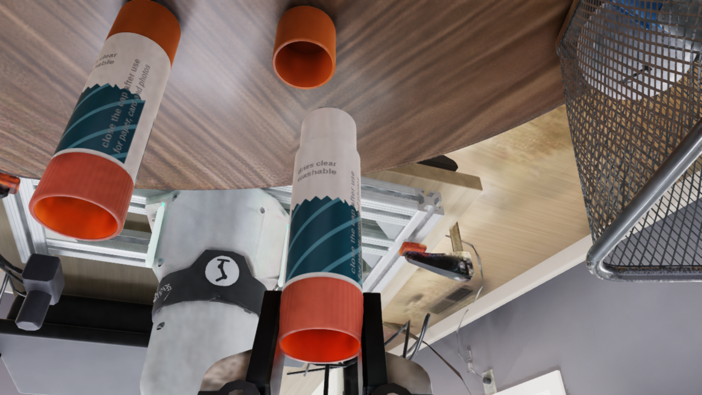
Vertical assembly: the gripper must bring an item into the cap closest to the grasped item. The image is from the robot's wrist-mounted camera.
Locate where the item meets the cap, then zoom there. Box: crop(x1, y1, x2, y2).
crop(140, 0, 500, 360)
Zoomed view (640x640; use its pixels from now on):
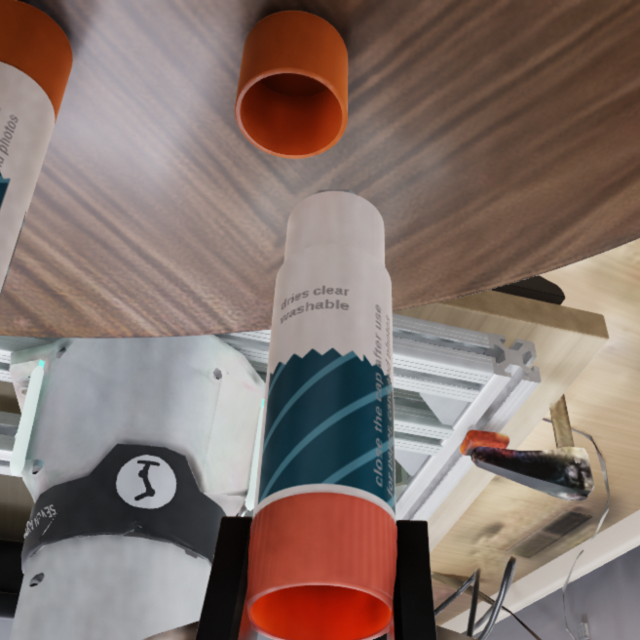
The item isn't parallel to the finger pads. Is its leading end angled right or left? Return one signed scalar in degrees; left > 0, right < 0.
0
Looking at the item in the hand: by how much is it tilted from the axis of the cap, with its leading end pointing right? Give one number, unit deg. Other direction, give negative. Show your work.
Leading end at [336, 217]
50 mm back along its center line: [329, 378]
If it were straight, that would be at [332, 388]
The difference has a component of 2.9 px left
At about 4.78 px/mm, that's 2.9 / 4.78 = 0.6 mm
Its back end leans asin(0.6 / 50) = 1° that way, so its leading end points right
Final answer: 1
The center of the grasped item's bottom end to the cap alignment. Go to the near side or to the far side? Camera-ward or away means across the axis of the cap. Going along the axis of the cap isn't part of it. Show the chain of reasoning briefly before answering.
Leading end at [336, 217], cap at [291, 116]
Gap along the axis ≈ 12.4 mm
Pushed straight in, it lands at [337, 182]
Its miss has a component of 63.1 px to the far side
Scale that way ≈ 3.19 px/mm
Offset = 63.1 / 3.19 = 19.8 mm
Final answer: near side
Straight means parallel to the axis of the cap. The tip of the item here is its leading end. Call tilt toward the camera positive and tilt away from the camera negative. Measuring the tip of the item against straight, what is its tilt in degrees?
-4°
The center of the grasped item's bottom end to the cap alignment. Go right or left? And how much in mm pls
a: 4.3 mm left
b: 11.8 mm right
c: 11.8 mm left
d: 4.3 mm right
c
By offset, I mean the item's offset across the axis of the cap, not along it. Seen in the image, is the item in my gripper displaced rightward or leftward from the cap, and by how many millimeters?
Rightward, 11.8 mm
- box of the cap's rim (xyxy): [239, 73, 342, 155]
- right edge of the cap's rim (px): [342, 119]
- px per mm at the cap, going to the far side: 3.4
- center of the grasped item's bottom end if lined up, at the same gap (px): [288, 151]
